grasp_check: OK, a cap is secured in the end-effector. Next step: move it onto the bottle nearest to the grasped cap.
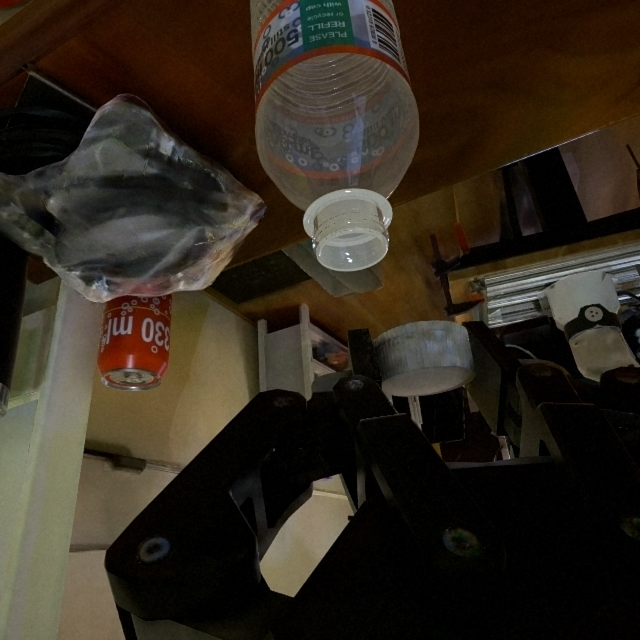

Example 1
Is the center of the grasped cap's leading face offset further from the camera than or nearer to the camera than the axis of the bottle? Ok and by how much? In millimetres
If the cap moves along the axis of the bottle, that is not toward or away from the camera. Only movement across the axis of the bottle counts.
4.9 mm further

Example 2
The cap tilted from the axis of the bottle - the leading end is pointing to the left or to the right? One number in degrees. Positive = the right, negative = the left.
0

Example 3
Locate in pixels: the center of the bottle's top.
(352, 252)

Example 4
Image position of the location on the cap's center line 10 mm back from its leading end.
(424, 369)

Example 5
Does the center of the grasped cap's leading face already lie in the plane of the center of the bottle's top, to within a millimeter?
No

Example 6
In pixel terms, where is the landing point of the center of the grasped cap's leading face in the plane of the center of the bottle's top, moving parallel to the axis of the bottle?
(402, 251)
